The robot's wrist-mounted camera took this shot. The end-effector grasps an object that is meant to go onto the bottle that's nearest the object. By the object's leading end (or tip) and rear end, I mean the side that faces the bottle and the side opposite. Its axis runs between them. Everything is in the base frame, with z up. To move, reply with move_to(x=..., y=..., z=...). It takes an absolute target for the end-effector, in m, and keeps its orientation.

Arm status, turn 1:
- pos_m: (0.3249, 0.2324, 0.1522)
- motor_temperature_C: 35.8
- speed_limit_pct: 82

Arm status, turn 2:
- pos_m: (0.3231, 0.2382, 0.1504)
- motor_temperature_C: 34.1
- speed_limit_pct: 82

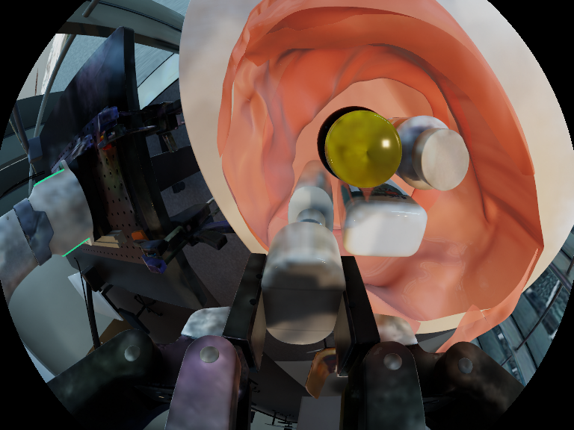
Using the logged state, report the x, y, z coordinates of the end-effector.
(0.3231, 0.2382, 0.1504)
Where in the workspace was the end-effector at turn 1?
(0.3249, 0.2324, 0.1522)
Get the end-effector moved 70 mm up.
move_to(x=0.3231, y=0.2382, z=0.2204)
